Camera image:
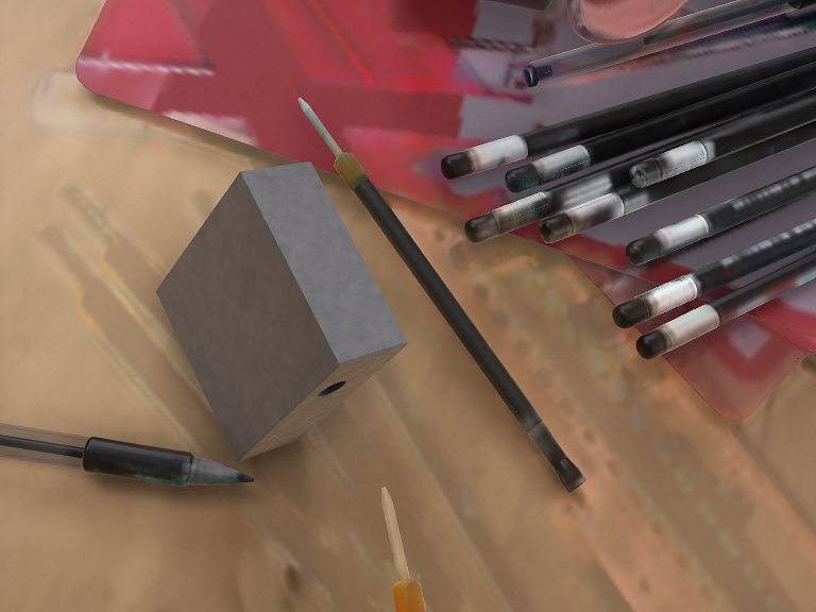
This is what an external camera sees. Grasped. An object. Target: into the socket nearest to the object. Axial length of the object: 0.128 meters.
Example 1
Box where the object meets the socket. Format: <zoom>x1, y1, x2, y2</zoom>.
<zoom>200, 242, 570, 612</zoom>
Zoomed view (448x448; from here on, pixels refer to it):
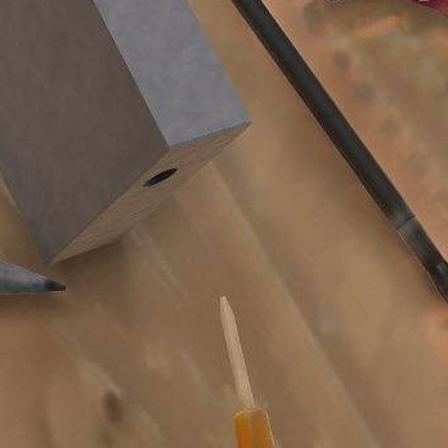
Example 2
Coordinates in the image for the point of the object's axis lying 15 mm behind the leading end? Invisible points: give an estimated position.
(241, 380)
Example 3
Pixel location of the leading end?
(223, 297)
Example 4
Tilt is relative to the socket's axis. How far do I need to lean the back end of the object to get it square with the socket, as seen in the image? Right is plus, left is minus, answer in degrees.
14.2°
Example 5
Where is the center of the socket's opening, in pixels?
(160, 177)
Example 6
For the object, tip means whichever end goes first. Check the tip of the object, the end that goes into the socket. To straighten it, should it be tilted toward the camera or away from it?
Toward the camera
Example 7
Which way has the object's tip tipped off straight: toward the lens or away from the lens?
Away from the lens, by 8.7°.
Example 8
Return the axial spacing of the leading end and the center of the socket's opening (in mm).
24.5
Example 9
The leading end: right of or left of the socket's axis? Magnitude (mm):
0.2 mm right
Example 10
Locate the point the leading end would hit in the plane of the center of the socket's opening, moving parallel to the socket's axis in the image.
(161, 176)
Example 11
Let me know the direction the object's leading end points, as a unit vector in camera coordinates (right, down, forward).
[-0.22, -0.89, 0.40]
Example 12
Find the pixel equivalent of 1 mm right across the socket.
5.5
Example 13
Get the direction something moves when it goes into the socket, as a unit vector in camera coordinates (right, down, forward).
[-0.46, -0.85, 0.24]
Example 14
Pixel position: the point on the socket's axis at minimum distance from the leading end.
(221, 298)
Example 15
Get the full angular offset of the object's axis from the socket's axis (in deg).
16.6
